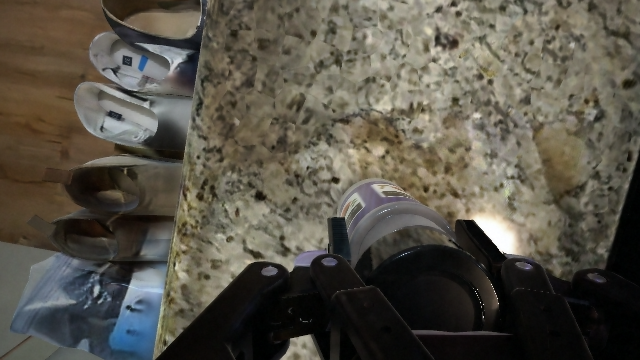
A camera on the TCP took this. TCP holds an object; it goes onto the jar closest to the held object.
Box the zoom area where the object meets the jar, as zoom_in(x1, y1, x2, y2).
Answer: zoom_in(290, 130, 520, 360)
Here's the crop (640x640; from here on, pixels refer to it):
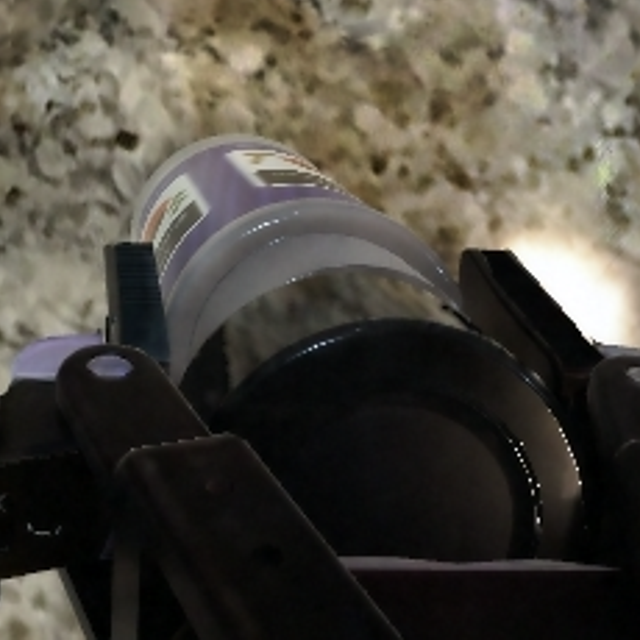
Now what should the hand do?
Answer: Move the object 3 mm to the right and 3 mm toward the top of the picture. Then push it straight on.
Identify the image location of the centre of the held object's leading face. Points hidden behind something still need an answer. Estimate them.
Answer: [342, 445]
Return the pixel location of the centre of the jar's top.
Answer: [351, 407]
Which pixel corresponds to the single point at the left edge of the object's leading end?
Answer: [165, 446]
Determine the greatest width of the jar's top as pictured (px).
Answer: 294
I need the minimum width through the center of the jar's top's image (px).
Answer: 275
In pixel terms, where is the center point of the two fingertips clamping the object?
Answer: [298, 300]
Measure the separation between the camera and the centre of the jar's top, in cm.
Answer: 15.4 cm
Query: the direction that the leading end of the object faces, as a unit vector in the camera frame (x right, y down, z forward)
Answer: [-0.01, -0.11, 0.99]
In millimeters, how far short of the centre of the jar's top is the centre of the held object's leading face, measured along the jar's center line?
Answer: 7 mm
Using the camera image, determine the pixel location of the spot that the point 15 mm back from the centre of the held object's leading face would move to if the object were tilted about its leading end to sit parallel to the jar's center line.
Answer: [374, 499]
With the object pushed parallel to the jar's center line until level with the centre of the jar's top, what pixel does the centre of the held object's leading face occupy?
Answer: [329, 425]
